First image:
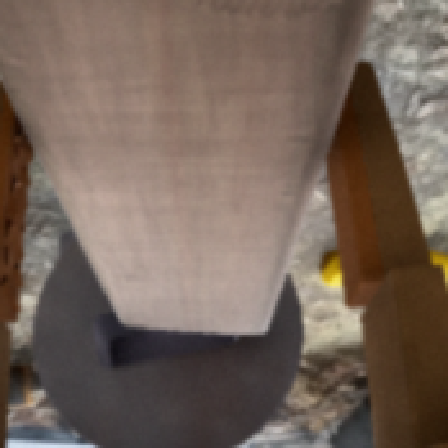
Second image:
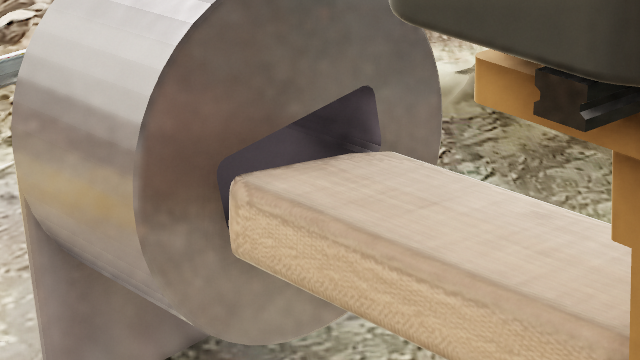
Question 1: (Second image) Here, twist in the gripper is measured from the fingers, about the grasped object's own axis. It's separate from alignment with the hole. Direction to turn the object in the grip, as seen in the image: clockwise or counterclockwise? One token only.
counterclockwise
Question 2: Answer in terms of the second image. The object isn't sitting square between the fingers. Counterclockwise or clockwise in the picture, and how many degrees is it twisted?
Clockwise, 6°
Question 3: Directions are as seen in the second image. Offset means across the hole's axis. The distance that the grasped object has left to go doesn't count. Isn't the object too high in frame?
No
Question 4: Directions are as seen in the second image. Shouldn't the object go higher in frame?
Yes
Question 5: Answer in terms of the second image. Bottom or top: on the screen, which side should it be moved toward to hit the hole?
top
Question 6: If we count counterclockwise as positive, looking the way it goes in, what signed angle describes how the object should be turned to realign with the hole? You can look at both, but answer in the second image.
16°
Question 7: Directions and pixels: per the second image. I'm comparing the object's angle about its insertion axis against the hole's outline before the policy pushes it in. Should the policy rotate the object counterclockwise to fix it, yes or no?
Yes.
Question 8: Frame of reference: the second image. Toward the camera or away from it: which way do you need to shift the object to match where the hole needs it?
Away
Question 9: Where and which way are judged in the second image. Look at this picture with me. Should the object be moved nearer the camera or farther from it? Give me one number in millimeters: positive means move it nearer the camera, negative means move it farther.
-7.5 mm
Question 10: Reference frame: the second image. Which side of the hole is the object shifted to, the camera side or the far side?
The camera side, 7.5 mm.
